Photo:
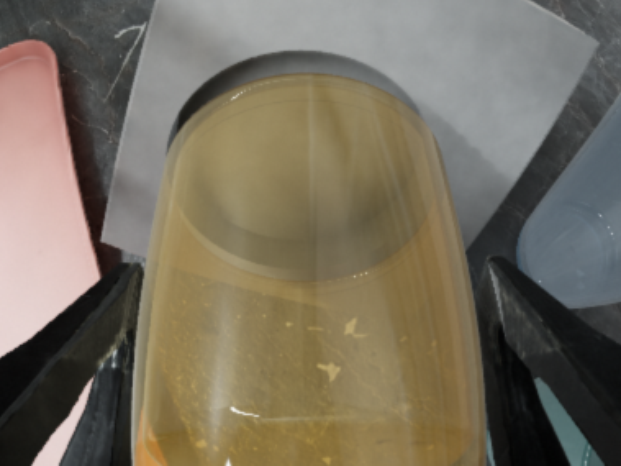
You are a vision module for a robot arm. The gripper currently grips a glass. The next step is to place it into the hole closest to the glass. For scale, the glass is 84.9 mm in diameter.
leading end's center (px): (304, 197)
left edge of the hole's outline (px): (167, 177)
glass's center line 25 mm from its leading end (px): (306, 261)
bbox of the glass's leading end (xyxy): [163, 70, 442, 284]
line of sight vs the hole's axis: 36°
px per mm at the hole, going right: 3.2

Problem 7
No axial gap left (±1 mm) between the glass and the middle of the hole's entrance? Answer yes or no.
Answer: no
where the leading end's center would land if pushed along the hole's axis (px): (304, 178)
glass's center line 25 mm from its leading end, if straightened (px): (305, 257)

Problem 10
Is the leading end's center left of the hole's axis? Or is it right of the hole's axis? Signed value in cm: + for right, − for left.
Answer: 0.1

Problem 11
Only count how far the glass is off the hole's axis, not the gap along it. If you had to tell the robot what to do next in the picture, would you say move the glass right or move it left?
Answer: I'd say move it left.

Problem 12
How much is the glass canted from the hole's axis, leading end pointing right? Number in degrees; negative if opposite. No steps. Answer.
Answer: 0

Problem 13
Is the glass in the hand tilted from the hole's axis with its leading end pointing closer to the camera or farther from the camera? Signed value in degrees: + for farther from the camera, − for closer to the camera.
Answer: -3
